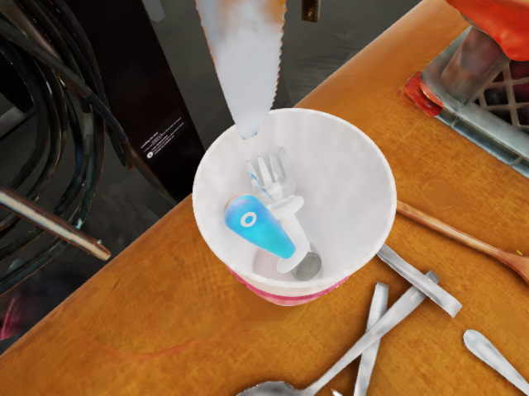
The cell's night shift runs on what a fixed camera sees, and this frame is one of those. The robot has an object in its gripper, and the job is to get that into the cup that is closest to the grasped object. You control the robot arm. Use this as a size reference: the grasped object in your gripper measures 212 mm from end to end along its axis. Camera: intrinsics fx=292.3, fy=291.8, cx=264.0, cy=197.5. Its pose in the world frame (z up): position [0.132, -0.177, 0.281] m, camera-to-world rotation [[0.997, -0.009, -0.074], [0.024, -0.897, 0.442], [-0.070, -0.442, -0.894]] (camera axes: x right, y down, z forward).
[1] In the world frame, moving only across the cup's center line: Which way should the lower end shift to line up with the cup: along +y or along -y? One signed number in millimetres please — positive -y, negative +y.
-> -1.1
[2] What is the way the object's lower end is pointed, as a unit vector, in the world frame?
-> [-0.07, 0.29, -0.96]
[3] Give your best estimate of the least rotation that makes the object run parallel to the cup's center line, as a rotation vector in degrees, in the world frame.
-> [-17, -4, 0]
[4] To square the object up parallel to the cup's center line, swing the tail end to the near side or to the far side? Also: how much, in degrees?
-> Far side, 17°
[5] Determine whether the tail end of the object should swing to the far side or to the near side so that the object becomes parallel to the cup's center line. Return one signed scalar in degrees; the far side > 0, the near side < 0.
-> 17
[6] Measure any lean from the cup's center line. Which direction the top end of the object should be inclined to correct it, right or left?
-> It should be inclined to the left.
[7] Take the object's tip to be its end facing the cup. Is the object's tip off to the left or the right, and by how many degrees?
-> The left, 2°
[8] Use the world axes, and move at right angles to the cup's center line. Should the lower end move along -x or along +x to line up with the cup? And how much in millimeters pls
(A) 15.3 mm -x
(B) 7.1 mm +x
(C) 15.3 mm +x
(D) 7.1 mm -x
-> C
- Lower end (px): (248, 138)
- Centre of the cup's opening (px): (292, 184)
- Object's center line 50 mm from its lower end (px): (229, 28)
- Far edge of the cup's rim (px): (284, 111)
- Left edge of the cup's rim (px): (197, 192)
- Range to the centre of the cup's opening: 13.0 cm
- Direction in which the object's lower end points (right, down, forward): [0.01, 0.17, 0.99]
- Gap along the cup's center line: 34.8 mm
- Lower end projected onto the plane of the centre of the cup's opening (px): (257, 187)
